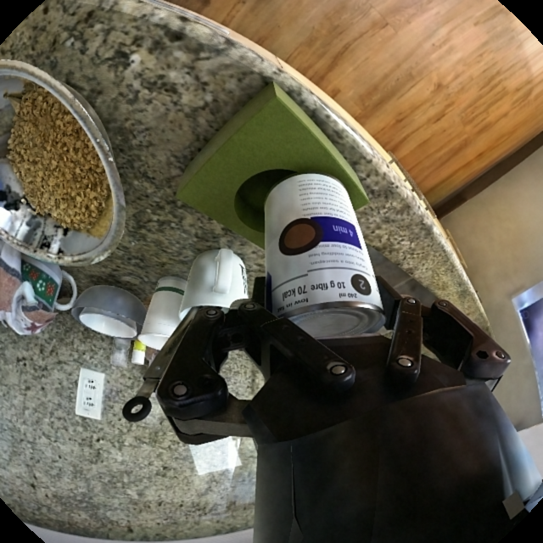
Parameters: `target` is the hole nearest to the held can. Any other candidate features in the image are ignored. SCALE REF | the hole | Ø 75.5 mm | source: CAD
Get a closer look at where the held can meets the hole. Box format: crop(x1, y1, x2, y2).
crop(150, 110, 440, 400)
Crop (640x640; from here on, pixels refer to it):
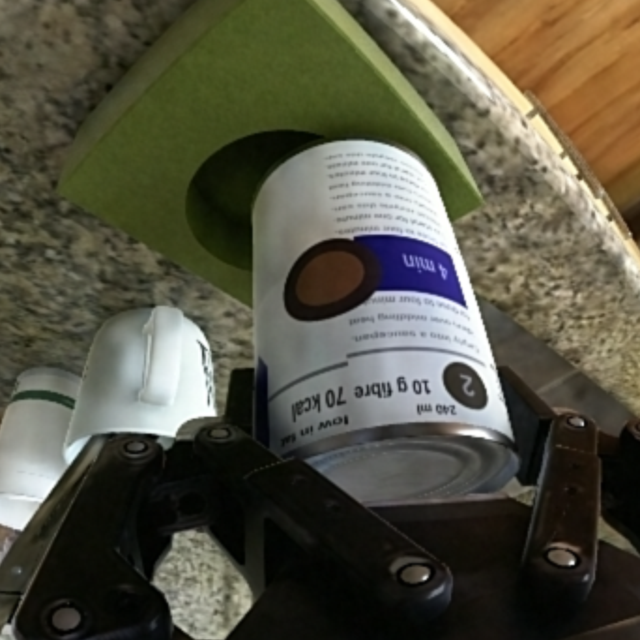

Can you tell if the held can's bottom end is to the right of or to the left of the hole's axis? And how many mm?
25.1 mm right

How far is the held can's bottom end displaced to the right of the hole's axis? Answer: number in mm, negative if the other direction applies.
25.1

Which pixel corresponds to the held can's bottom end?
(346, 212)

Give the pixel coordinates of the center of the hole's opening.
(281, 210)

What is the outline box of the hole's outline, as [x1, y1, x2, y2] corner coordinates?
[185, 129, 376, 274]

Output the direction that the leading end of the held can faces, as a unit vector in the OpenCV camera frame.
[-0.02, -0.84, 0.55]

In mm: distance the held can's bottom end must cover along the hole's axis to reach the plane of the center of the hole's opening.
3.5 mm

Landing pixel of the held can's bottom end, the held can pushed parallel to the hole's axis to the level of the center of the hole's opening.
(345, 206)

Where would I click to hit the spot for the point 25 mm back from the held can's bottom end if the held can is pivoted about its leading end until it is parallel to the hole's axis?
(356, 258)
